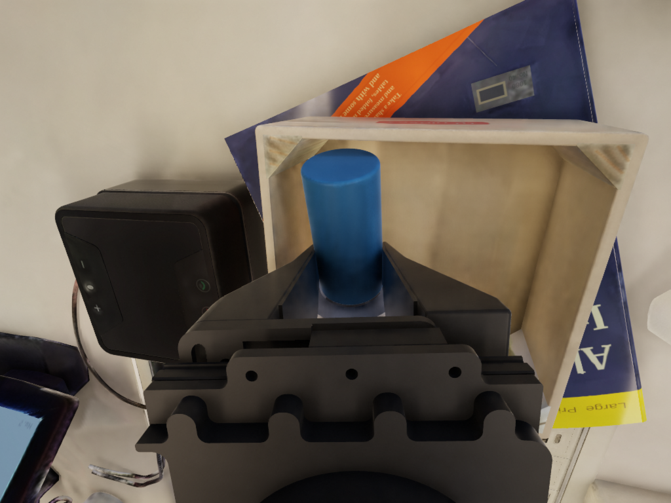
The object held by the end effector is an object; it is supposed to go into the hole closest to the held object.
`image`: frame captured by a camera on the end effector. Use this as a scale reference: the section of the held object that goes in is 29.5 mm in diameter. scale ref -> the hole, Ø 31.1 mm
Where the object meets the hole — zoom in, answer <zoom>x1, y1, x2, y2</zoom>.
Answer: <zoom>230, 130, 500, 400</zoom>
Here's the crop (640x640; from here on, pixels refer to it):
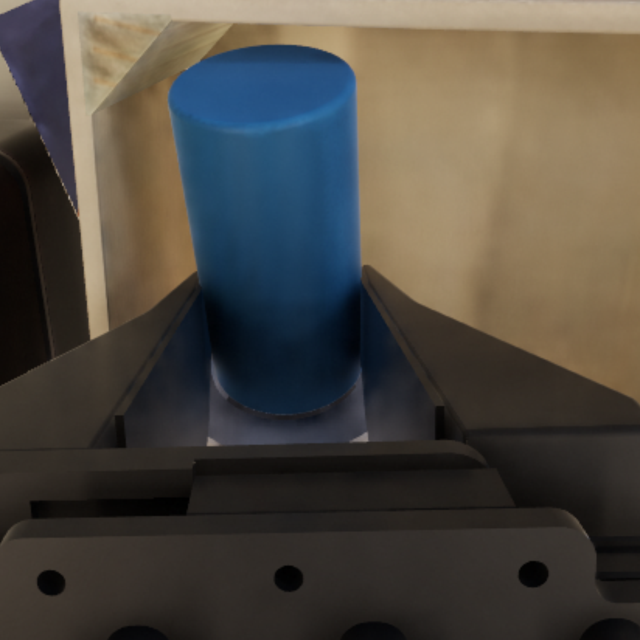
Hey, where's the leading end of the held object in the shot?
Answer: x=289, y=362
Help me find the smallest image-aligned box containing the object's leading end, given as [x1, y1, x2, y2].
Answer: [215, 314, 363, 417]
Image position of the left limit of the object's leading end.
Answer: x=215, y=370
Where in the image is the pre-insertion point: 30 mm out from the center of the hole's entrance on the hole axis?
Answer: x=275, y=245
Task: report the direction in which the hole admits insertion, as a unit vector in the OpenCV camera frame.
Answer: [0.10, 0.74, 0.67]
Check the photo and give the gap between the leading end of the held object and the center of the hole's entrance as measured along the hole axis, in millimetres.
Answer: 2
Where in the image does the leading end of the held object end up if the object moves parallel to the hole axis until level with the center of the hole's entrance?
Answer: x=290, y=370
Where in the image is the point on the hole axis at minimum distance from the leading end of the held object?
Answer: x=286, y=351
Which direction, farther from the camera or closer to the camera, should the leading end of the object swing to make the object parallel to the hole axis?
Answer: farther
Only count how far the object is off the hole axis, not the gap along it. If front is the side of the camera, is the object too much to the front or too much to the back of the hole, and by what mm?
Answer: Too much to the front, 3 mm.
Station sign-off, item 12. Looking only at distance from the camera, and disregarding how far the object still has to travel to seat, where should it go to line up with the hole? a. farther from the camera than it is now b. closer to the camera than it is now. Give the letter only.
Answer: a
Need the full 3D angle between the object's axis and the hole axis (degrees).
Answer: 4
